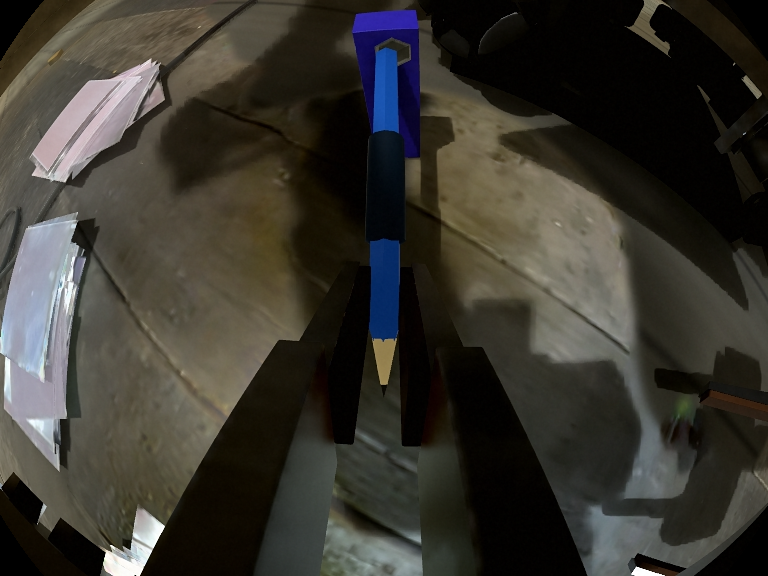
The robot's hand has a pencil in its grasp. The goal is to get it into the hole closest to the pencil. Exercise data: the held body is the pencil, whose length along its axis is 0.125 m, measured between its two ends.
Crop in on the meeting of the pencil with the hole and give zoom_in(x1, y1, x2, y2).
zoom_in(320, 10, 430, 120)
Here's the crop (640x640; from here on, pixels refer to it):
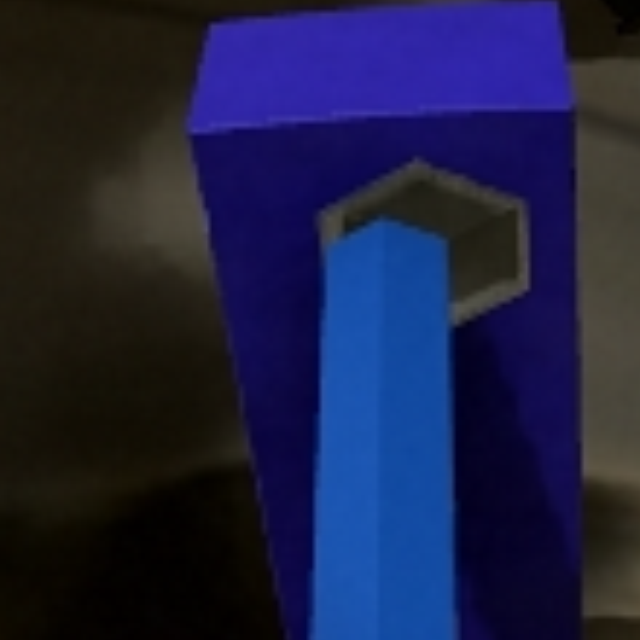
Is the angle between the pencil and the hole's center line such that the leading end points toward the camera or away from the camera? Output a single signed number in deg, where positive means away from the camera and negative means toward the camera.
-9
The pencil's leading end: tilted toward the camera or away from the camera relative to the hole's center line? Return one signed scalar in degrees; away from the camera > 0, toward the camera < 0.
-9
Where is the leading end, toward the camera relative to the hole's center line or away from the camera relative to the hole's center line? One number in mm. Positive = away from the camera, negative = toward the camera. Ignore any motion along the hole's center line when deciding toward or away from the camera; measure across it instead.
0.6
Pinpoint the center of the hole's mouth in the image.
(425, 250)
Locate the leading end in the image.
(388, 266)
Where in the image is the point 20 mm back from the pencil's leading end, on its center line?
(387, 454)
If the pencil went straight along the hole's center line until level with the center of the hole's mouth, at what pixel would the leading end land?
(388, 257)
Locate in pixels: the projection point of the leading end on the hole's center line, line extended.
(425, 259)
